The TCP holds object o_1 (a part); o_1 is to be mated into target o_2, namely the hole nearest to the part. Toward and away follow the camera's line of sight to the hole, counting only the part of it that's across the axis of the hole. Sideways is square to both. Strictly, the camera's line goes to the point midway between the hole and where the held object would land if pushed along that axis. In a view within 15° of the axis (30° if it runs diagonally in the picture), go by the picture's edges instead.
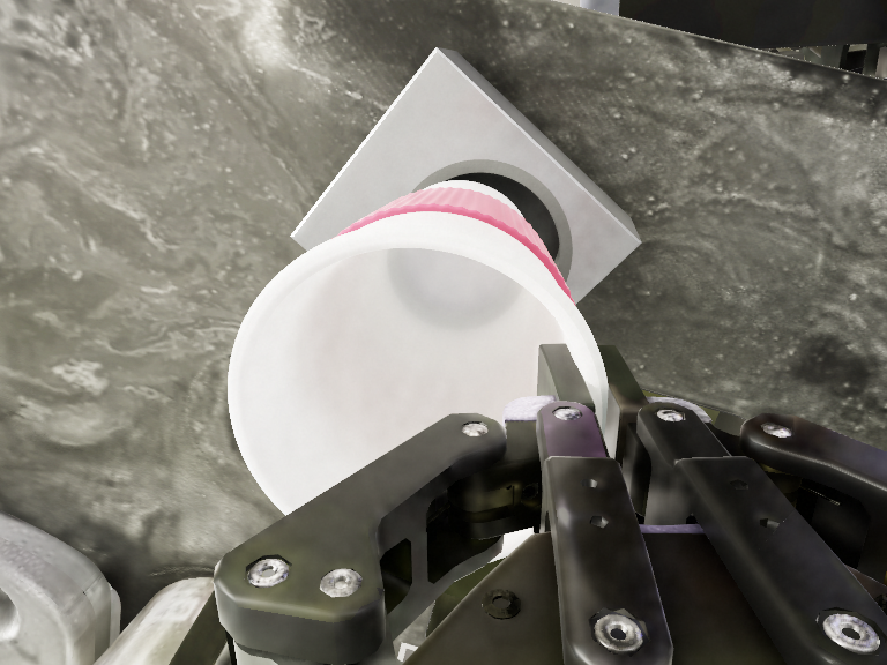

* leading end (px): (459, 254)
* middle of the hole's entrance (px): (480, 252)
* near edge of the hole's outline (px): (518, 182)
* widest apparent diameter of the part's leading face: 147 px
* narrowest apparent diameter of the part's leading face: 142 px
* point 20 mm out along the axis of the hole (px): (474, 263)
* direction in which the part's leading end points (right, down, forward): [0.09, -0.35, 0.93]
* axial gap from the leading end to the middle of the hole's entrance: 3.9 mm
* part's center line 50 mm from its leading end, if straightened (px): (439, 287)
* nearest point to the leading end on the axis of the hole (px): (479, 254)

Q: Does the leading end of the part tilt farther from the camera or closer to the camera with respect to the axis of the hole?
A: farther

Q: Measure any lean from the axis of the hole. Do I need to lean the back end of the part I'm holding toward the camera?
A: No.

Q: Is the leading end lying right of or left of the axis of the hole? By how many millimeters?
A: left, 8.1 mm

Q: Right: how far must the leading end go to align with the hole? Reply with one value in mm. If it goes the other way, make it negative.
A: 8.1

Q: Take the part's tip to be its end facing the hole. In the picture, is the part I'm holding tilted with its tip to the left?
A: Yes

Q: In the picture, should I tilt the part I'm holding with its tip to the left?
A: No

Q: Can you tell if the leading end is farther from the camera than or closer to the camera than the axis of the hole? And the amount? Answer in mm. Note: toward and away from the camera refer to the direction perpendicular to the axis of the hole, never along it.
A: farther, 4.8 mm

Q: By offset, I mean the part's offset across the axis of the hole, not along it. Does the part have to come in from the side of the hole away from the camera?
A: Yes
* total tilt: 5°
